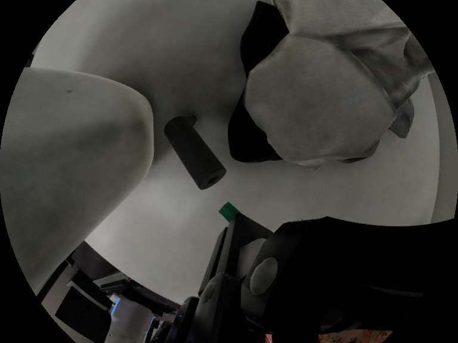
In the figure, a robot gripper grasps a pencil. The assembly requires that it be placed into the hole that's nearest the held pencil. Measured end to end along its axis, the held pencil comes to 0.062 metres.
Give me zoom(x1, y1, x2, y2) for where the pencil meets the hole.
zoom(170, 150, 270, 250)
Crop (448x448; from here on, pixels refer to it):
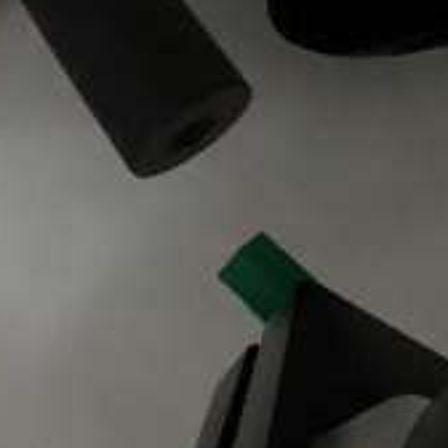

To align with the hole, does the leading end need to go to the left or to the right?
Right

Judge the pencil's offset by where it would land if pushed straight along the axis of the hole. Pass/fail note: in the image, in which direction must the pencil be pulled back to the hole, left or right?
Right

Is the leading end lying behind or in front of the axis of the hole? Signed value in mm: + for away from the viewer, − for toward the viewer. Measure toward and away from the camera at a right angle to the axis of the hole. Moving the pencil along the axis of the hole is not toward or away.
-9.7

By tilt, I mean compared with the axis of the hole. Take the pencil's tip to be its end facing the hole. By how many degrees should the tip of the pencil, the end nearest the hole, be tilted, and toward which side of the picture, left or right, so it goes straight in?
10.7° to the right

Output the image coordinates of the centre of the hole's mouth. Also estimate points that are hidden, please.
(193, 133)

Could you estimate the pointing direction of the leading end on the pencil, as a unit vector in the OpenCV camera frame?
[-0.73, -0.63, 0.29]

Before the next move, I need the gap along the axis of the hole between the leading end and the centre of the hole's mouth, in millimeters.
18.1

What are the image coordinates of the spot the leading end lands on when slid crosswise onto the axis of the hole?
(273, 242)

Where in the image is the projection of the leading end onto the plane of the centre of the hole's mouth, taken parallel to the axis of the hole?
(152, 134)

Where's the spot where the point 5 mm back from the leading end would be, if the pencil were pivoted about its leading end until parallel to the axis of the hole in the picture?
(265, 291)

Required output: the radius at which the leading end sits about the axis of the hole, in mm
10.6
